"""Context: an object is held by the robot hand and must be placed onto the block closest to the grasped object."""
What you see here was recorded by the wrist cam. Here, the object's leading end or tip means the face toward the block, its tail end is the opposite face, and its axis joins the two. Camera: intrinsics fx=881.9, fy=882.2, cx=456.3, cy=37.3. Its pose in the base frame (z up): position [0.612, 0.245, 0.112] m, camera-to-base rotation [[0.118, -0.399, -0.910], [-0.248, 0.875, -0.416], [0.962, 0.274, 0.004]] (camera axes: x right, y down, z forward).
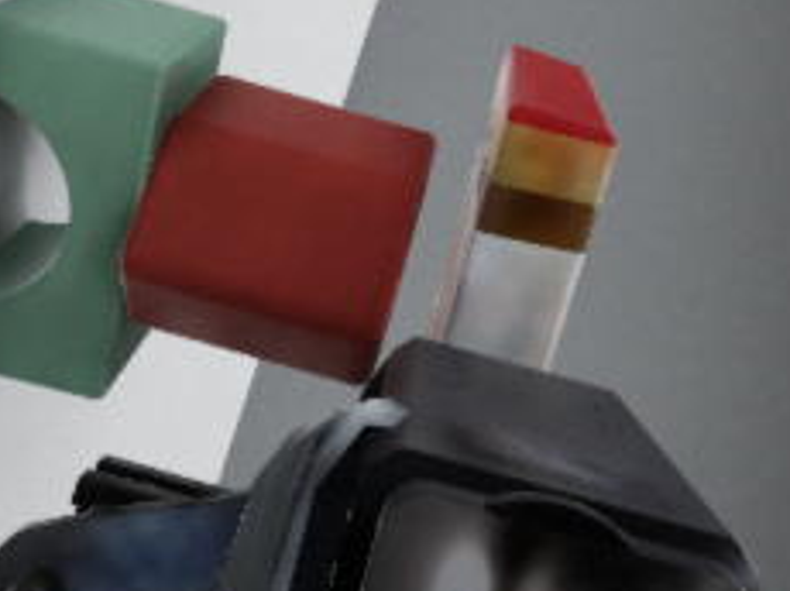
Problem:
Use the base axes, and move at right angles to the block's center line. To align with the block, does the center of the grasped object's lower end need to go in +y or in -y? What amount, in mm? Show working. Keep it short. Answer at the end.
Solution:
Move down in the image ≈ -0.2 mm, along [-0.18, 0.98, 0.00]
Move away from the camera ≈ -3.6 mm, along [-0.98, -0.18, 0.00]
y: -0.2 × 0.98 + -3.6 × -0.18 = 0.5 mm
Answer: +y, 0.5 mm
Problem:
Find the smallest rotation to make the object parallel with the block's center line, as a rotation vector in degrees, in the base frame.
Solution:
[0, -1, 0]
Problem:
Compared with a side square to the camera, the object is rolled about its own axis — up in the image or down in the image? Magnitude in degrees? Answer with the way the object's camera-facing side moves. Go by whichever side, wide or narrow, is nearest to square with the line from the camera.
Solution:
down, 26°
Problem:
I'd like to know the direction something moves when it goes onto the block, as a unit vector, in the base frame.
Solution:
[0.00, 0.00, -1.00]
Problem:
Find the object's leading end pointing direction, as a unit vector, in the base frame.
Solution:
[-0.02, 0.01, -1.00]
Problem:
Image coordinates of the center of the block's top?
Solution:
(405, 256)
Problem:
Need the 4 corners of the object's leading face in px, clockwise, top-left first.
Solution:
(508, 37), (507, 106), (377, 559), (412, 377)
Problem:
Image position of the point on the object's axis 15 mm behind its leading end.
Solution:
(532, 293)
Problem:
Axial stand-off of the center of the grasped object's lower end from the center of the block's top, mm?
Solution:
8.2 mm
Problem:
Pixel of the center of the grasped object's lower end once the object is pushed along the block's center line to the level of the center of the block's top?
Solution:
(404, 257)
